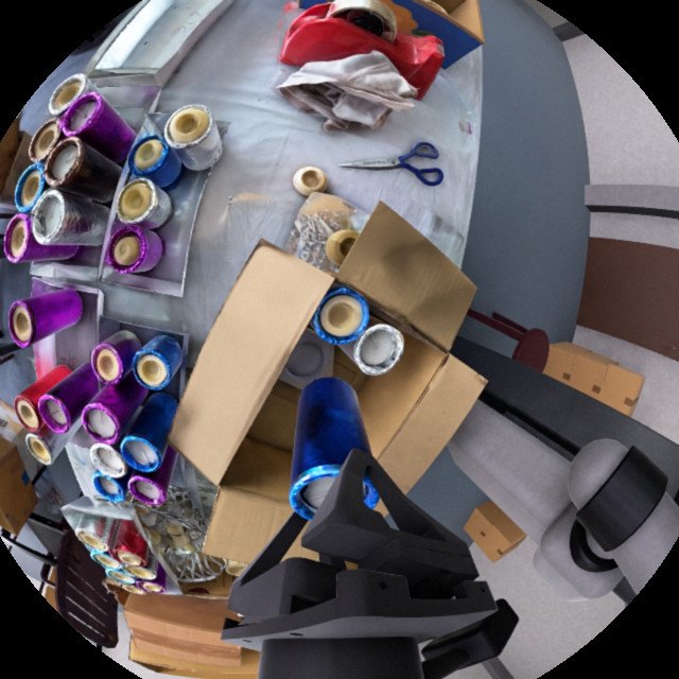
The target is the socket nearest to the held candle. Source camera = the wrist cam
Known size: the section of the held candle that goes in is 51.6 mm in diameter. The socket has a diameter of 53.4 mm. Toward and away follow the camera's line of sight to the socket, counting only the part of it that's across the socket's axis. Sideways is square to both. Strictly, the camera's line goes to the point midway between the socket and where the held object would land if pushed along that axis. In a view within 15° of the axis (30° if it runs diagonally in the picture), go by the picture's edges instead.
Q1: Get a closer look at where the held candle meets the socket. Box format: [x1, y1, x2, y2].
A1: [200, 270, 430, 500]
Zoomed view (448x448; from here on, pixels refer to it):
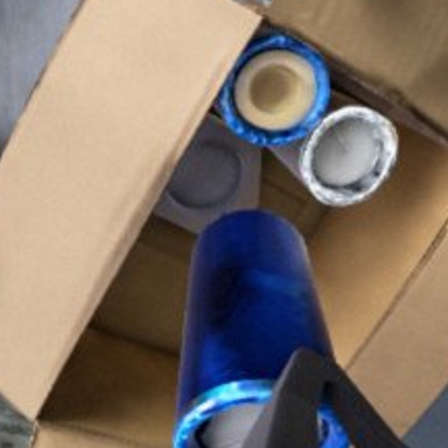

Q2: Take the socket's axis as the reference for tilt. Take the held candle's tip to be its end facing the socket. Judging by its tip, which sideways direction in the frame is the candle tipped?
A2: Right

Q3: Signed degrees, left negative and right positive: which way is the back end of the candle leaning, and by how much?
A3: -12.7°

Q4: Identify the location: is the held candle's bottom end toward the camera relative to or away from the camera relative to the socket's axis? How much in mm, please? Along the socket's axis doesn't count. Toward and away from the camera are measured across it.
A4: Toward, 2.1 mm

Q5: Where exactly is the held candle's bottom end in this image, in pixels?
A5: x=249, y=258

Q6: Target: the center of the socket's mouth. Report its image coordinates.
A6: x=206, y=179

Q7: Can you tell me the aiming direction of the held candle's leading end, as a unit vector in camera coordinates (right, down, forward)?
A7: [-0.07, -0.32, 0.95]

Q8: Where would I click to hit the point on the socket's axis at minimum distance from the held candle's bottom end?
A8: x=250, y=262

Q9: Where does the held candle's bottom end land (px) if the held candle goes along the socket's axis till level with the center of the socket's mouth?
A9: x=205, y=176
